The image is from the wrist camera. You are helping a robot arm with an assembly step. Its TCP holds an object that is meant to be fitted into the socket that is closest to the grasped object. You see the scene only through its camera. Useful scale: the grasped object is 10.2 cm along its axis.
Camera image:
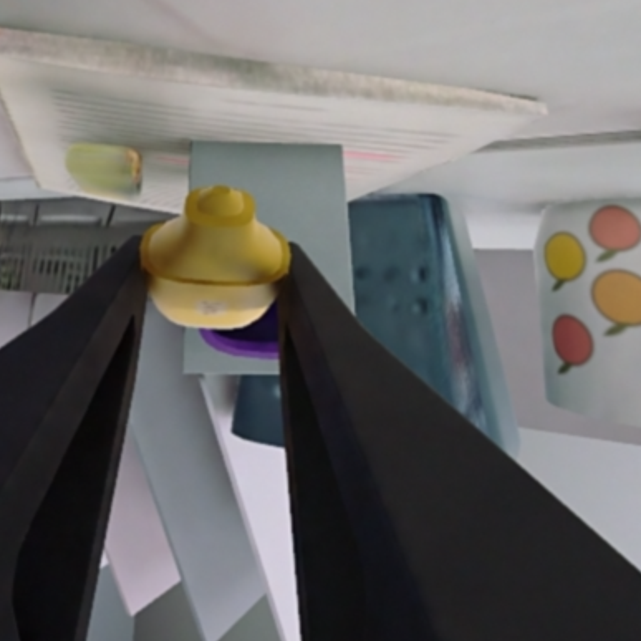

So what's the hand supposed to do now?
Swing the object's rear end 9 deg down in the image, pivoting on its leading end. Move the object 0.0163 m right and 0.0038 m down in the image. Then slide it straight in.
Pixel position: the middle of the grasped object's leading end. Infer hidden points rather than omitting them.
(210, 305)
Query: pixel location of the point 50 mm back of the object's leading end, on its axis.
(213, 272)
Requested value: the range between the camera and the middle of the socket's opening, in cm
17.5 cm
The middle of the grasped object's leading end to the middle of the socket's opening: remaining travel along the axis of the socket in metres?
Hard to tell when looking along the axis: about 0.0050 to 0.0230 m. A side view would help.
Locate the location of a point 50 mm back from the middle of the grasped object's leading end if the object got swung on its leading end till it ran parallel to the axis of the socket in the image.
(217, 315)
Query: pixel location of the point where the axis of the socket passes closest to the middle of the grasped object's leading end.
(269, 320)
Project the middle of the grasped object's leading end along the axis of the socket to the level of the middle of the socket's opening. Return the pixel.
(209, 304)
